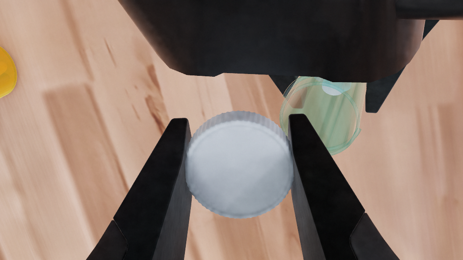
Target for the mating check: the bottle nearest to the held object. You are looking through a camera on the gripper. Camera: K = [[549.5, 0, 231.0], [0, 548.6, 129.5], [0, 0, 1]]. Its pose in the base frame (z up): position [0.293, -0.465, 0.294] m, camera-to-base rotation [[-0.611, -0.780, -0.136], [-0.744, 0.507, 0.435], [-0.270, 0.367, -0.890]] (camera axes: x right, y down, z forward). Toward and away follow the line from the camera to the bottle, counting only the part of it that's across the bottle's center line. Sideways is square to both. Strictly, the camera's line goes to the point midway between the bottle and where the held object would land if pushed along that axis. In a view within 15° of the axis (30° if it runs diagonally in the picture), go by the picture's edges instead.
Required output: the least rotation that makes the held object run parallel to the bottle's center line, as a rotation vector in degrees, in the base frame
[-10, 9, 0]
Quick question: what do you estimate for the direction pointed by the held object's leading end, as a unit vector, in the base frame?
[0.16, 0.17, -0.97]
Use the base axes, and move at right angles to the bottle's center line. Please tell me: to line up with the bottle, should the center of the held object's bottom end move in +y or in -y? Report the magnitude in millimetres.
-y, 12.9 mm
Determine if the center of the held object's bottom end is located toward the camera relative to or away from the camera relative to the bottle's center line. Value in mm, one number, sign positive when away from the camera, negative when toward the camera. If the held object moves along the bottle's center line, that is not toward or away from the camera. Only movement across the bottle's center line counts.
7.0
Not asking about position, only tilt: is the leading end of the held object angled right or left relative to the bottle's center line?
Left
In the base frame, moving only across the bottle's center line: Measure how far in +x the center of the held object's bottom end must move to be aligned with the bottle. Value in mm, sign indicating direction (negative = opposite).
-8.9
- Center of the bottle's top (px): x=318, y=120
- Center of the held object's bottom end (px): x=239, y=159
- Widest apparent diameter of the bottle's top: 82 px
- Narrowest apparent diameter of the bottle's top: 74 px
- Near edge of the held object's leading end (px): x=260, y=113
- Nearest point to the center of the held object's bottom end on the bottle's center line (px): x=303, y=162
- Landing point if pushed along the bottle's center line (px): x=264, y=119
